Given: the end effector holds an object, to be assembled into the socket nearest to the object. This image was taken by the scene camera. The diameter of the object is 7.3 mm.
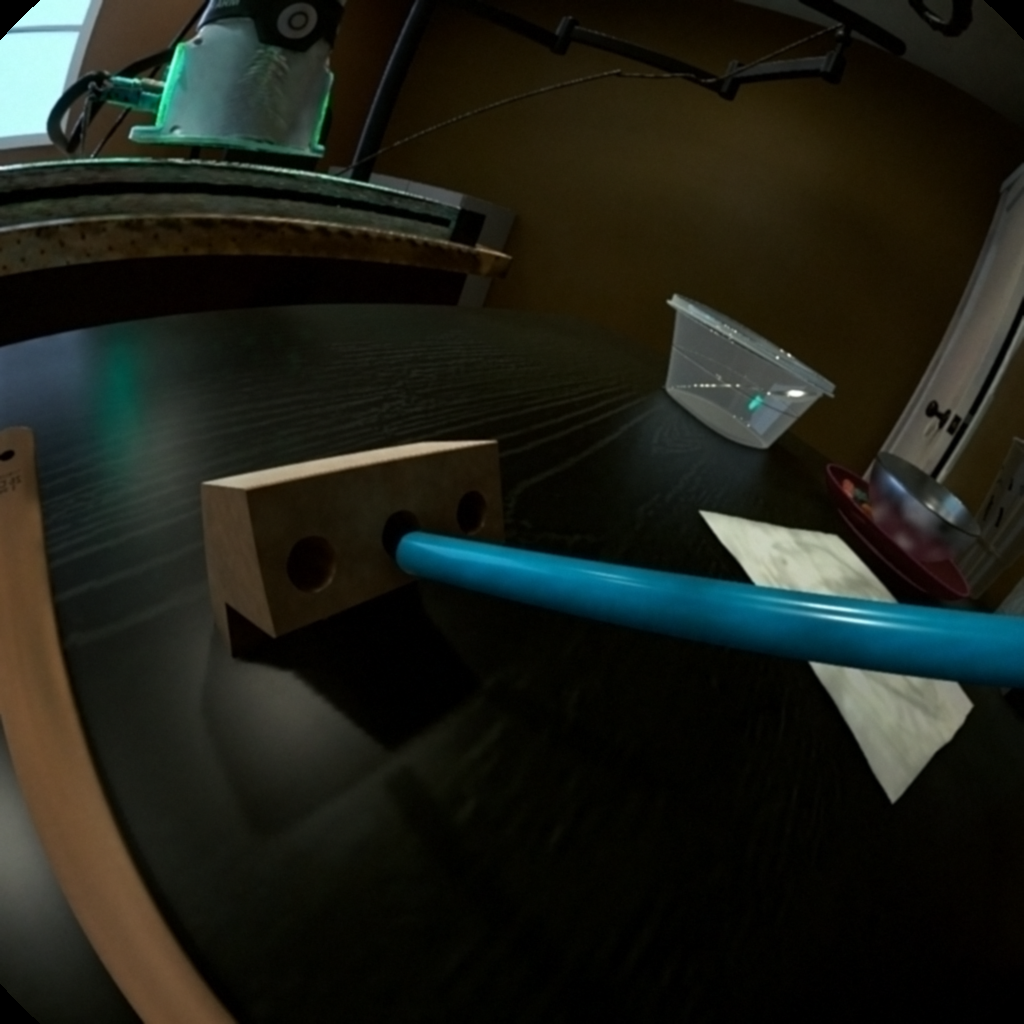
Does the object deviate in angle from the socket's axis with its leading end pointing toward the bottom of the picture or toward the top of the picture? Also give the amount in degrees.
0°
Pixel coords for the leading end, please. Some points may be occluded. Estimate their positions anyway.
[409, 551]
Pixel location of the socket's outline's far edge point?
[421, 539]
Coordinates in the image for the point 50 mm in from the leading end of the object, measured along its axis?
[698, 609]
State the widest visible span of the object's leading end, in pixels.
42 px
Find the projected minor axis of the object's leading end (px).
31 px
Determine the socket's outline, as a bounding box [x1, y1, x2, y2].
[382, 510, 421, 560]
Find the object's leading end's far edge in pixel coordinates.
[424, 554]
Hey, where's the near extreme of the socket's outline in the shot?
[382, 531]
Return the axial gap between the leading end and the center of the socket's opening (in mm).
2 mm
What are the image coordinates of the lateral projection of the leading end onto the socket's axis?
[410, 536]
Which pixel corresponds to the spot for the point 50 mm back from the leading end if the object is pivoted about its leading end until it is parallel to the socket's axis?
[699, 607]
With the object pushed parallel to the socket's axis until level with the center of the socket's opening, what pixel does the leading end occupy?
[402, 550]
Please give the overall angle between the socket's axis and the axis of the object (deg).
0°
